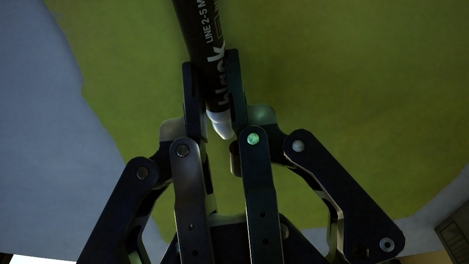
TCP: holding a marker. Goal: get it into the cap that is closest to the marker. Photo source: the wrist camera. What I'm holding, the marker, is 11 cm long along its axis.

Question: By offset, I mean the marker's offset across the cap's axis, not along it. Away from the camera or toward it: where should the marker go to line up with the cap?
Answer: Away from it
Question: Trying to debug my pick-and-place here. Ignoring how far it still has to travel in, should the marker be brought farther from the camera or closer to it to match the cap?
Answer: Farther
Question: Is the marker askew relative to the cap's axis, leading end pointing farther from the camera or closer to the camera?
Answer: farther
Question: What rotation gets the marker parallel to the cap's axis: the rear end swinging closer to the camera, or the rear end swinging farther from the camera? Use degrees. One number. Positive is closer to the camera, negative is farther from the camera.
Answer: -3
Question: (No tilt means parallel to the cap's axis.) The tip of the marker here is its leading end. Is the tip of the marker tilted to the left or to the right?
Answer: The tip is tilted to the right.
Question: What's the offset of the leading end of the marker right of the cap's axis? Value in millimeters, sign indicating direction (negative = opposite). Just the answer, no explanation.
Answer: -6.9
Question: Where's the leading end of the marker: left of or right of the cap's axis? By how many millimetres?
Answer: 6.9 mm left
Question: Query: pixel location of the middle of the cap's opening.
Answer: (239, 147)
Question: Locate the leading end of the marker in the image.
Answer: (227, 134)
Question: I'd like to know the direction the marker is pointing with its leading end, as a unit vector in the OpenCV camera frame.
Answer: [0.13, 0.65, 0.75]
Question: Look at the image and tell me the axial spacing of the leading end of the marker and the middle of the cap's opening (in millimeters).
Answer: 17.8
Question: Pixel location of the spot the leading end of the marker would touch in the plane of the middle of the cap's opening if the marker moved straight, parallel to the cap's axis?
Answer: (230, 152)
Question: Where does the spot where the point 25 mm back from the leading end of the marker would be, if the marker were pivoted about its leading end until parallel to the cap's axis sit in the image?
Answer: (221, 104)
